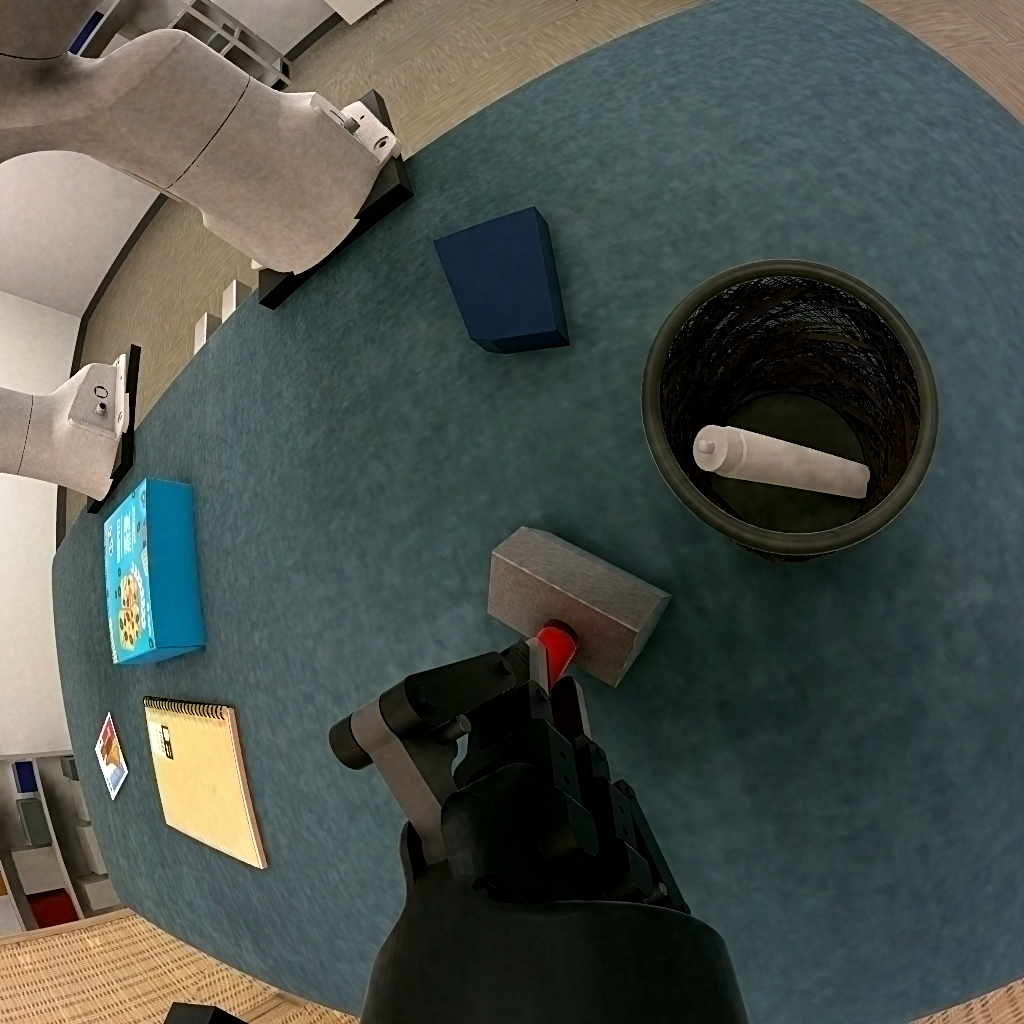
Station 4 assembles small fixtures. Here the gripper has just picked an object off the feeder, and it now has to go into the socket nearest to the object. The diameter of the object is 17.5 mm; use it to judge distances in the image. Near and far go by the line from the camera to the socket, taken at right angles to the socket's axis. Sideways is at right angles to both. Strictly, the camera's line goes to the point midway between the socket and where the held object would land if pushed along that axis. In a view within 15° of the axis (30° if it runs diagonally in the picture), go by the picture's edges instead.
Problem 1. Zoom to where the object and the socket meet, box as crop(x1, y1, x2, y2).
crop(520, 590, 620, 690)
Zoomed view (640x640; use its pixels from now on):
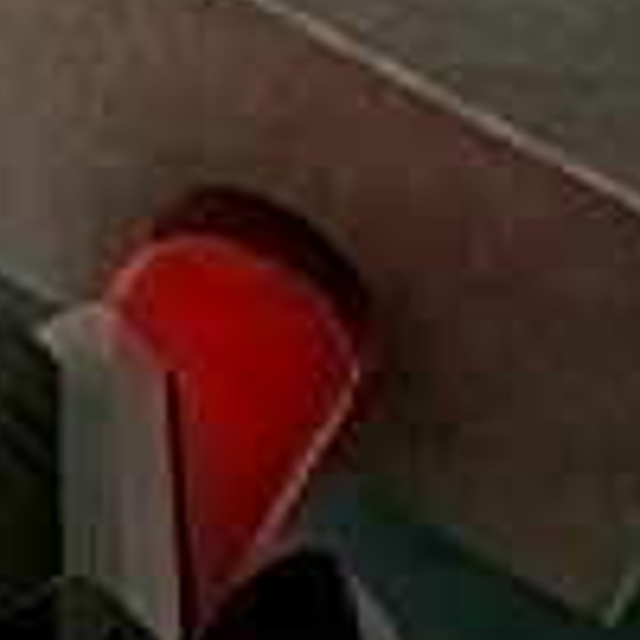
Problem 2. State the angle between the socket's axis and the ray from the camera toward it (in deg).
53
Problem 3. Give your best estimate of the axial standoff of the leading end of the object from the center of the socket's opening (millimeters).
2
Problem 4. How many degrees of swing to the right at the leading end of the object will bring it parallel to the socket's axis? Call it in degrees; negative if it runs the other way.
6
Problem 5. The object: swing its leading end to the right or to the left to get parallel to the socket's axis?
right
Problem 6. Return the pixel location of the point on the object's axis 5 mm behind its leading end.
(211, 375)
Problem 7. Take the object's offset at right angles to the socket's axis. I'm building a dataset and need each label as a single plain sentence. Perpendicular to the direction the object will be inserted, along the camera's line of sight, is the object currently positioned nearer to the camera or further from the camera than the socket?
It is positioned further from the camera.
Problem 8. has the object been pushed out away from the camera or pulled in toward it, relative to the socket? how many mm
pushed out away from the camera, 2 mm
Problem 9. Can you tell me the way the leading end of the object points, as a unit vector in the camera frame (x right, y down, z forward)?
[0.49, -0.50, 0.71]
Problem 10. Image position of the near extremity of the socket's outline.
(318, 228)
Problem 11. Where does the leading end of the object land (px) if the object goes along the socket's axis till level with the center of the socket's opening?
(259, 308)
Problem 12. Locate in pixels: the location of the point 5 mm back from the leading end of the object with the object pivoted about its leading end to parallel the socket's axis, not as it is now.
(205, 371)
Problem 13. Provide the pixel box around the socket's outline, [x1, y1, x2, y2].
[151, 184, 379, 395]
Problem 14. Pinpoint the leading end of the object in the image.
(244, 325)
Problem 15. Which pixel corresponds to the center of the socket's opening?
(263, 292)
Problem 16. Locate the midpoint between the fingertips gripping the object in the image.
(119, 597)
